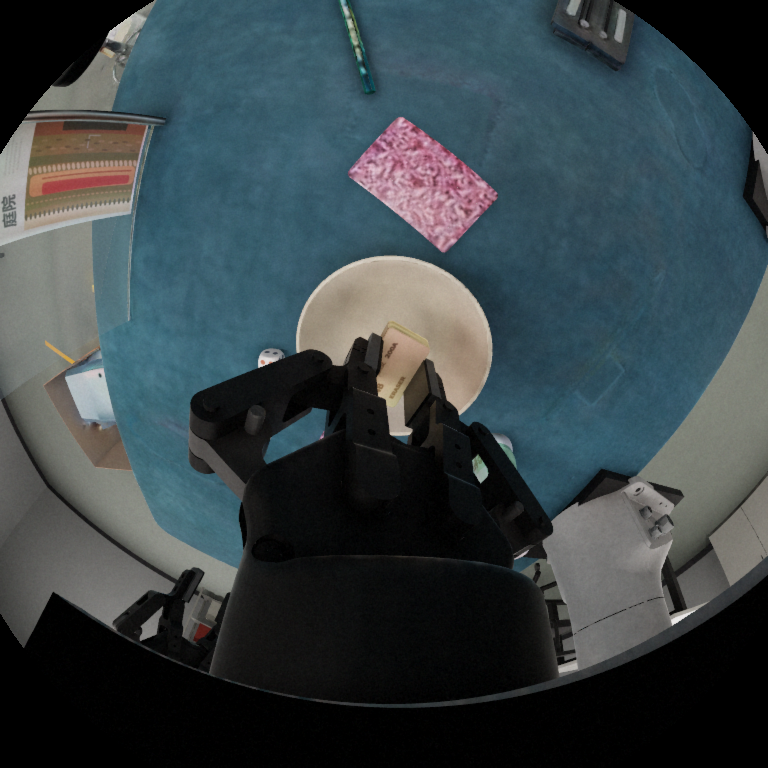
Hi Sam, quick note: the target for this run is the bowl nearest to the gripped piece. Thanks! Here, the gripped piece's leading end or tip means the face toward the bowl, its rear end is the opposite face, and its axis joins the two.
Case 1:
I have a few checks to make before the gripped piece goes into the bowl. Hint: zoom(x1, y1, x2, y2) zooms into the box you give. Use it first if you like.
zoom(160, 150, 560, 550)
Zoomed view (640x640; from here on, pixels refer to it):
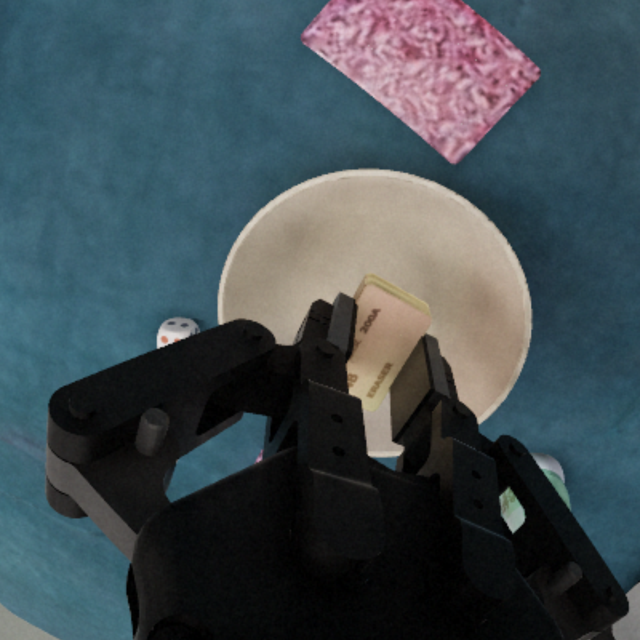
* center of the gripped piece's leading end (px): (371, 336)
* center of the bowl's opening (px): (370, 332)
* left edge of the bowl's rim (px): (223, 301)
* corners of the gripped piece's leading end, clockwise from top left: (367, 269), (432, 302), (374, 396), (313, 369)
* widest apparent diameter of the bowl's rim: 303 px
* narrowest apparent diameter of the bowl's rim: 272 px
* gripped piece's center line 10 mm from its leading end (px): (371, 349)
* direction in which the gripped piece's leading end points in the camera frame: [0.01, -0.49, 0.87]
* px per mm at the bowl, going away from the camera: 2.5
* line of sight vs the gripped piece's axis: 25°
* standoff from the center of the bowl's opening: 2 mm
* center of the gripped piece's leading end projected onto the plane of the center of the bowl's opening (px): (371, 333)

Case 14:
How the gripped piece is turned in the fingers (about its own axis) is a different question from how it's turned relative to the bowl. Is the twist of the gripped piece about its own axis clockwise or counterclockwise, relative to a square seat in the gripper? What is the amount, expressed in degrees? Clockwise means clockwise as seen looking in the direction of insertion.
0°

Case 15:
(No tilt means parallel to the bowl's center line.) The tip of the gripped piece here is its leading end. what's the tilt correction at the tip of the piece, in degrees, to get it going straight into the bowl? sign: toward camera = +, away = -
+3°
